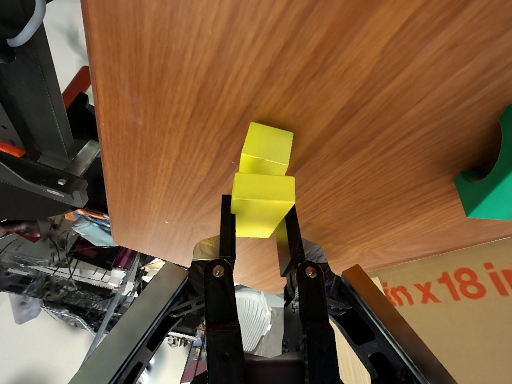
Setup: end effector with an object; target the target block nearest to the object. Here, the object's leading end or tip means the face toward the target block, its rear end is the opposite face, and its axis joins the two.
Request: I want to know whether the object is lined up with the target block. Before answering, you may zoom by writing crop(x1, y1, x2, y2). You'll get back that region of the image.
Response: crop(210, 140, 330, 260)
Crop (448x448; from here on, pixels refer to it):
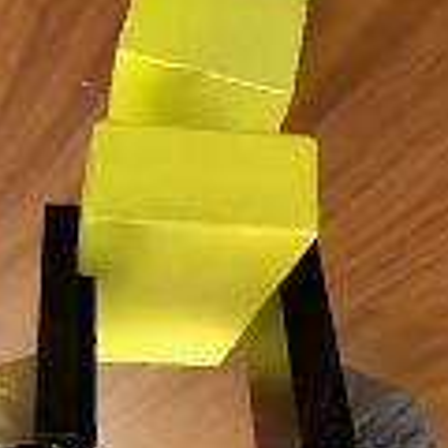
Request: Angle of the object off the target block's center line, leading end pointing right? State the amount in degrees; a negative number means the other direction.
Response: -12
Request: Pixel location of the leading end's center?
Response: (170, 220)
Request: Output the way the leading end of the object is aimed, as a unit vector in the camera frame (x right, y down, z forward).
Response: [-0.01, -0.90, 0.43]
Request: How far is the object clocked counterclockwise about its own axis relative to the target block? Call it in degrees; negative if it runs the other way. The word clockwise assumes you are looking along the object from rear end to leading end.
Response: -1
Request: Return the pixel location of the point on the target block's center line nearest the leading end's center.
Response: (169, 220)
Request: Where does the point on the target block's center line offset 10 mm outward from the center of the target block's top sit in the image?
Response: (178, 180)
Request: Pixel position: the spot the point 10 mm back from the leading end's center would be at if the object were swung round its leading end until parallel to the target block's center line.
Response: (158, 275)
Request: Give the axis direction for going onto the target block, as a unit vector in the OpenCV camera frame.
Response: [0.19, -0.80, 0.56]
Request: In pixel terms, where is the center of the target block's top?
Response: (189, 132)
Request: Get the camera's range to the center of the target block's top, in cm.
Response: 15.2 cm
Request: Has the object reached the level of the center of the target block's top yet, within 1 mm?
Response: no
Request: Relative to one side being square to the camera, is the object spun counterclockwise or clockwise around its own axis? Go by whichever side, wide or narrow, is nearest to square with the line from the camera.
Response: clockwise
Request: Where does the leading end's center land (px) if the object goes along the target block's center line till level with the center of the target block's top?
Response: (191, 132)
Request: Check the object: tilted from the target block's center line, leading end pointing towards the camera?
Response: yes
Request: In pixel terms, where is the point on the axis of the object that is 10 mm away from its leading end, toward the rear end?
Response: (171, 280)
